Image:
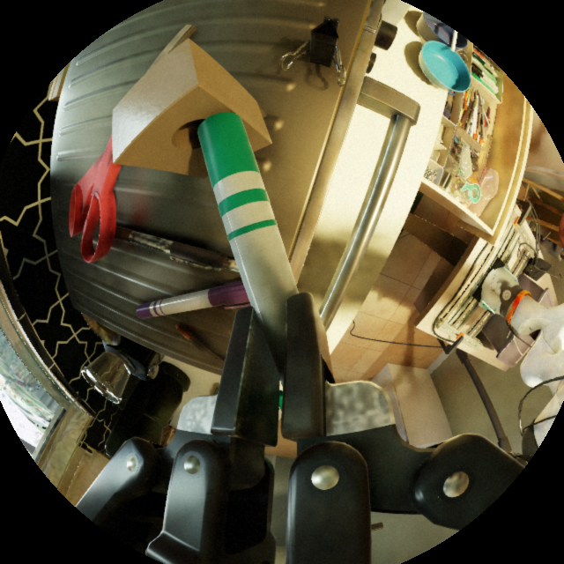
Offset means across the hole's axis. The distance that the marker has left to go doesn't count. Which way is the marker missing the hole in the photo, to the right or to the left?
It's missing it to the right.

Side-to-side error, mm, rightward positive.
7.6 mm

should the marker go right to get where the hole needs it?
no

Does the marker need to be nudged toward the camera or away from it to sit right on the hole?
Away from it

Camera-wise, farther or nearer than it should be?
Nearer

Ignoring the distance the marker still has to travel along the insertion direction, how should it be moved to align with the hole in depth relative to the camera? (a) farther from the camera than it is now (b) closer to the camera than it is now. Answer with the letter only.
a
